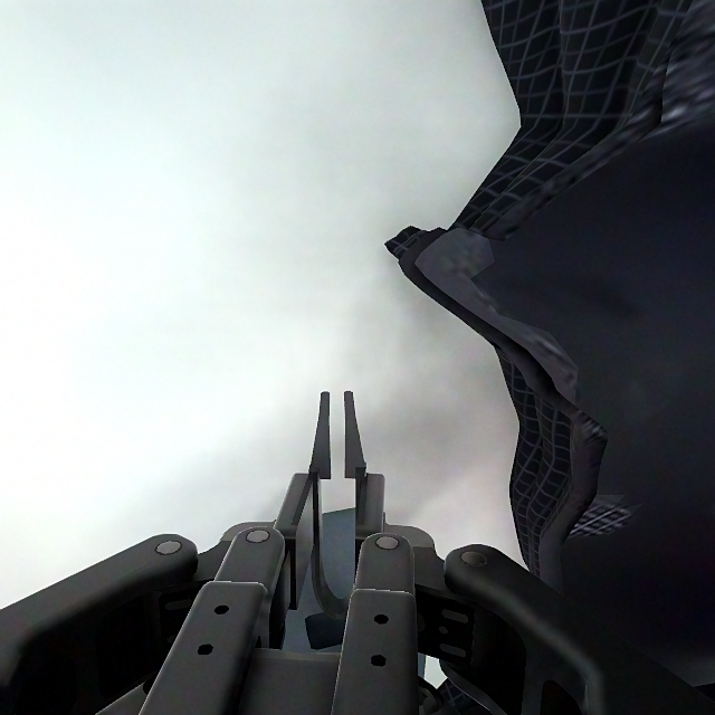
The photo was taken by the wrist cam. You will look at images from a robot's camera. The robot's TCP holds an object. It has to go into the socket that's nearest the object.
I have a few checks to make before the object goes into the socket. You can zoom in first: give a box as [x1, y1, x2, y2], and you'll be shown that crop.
[210, 390, 530, 710]
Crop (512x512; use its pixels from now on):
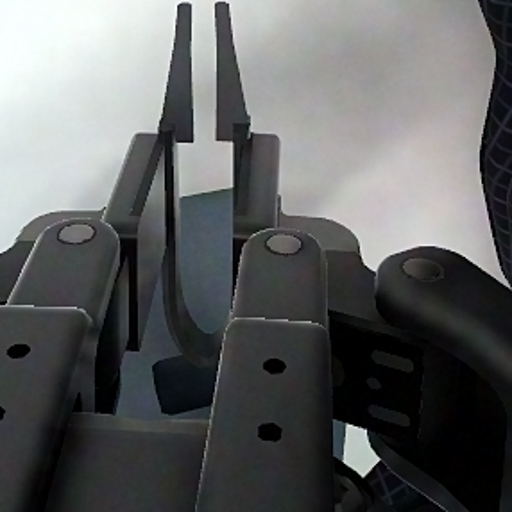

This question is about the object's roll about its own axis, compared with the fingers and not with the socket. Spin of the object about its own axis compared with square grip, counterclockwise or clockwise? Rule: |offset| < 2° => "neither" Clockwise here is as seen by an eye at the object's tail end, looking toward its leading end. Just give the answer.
neither

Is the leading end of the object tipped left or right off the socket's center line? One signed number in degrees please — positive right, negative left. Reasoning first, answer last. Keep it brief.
Leading end at (207, 356)
50 mm back along its center line: (204, 137)
If it were straight, that would be at (206, 162)
The difference has a component of 1.7 px left
At about 5.43 px/mm, that's 1.7 / 5.43 = 0.3 mm
Its tail end leans asin(0.3 / 50) = 0° that way
Final answer: 0

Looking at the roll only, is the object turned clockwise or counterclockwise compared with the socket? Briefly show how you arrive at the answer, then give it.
Across its leading end, its midline runs from (190, 355) to (224, 357)
Matched to the socket, that would run from (190, 360) to (224, 353)
So it's rolled about 20° clockwise
Final answer: Clockwise

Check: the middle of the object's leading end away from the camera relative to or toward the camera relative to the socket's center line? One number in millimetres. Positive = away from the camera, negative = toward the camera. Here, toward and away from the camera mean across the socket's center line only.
-0.3

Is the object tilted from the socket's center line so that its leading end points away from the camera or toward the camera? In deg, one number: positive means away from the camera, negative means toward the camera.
-9

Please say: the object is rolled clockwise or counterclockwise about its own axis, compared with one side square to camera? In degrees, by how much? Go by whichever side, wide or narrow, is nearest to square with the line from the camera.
Clockwise, 6°

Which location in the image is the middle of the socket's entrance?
(208, 376)

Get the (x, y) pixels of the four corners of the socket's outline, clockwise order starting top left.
(149, 362), (250, 338), (269, 391), (161, 418)

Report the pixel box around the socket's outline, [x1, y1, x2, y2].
[149, 338, 269, 418]

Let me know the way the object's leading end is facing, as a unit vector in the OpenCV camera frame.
[0.00, 0.96, 0.27]

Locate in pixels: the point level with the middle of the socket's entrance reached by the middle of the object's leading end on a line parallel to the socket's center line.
(207, 377)
